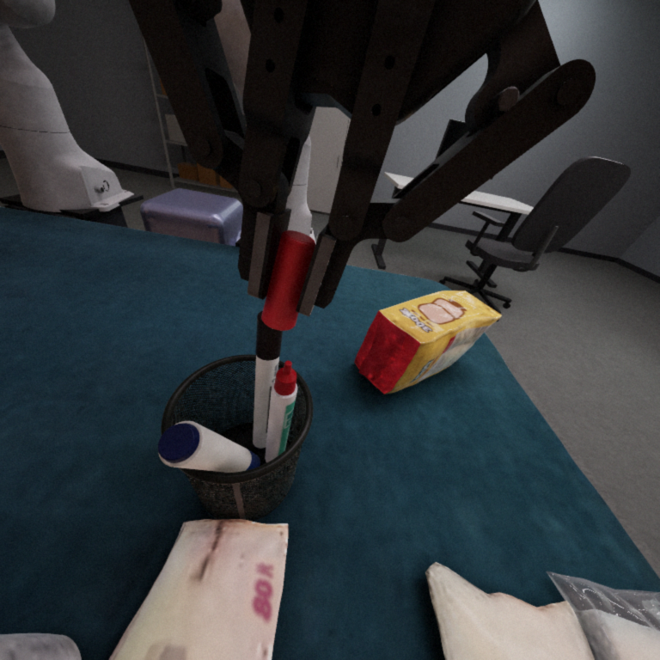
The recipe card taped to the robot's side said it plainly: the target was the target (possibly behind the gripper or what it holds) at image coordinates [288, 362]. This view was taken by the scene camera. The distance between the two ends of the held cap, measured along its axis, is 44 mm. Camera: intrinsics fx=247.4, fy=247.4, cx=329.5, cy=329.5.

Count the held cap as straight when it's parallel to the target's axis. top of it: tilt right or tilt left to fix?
left
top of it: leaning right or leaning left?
right
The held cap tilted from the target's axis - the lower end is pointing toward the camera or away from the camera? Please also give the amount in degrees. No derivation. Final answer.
toward, 3°
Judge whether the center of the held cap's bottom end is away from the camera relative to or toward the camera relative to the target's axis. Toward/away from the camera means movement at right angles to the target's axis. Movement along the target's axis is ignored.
away
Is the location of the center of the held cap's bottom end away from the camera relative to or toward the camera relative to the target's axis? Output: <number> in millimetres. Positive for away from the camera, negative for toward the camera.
4
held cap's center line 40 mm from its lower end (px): [297, 244]
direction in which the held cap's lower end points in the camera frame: [-0.31, 0.77, 0.56]
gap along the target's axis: 28 mm
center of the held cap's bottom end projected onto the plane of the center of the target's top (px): [277, 357]
